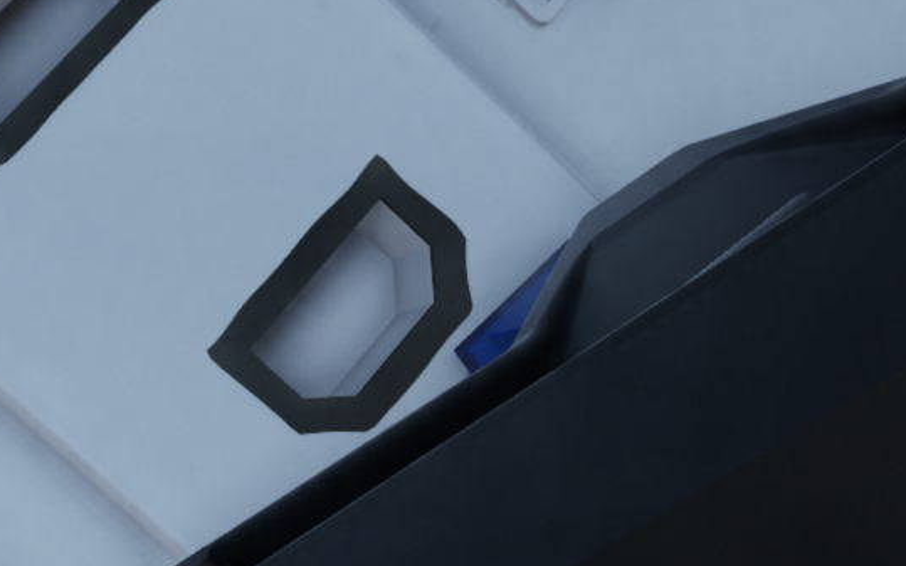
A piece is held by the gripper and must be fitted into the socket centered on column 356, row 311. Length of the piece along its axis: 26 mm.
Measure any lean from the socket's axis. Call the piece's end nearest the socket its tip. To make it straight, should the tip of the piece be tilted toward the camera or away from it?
The tip should be tilted 11° away from the camera.
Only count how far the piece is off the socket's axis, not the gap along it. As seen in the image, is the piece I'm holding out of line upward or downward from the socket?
downward
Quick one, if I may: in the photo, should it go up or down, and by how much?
Up, 6.1 mm
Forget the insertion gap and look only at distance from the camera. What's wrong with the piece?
Too far from the camera.
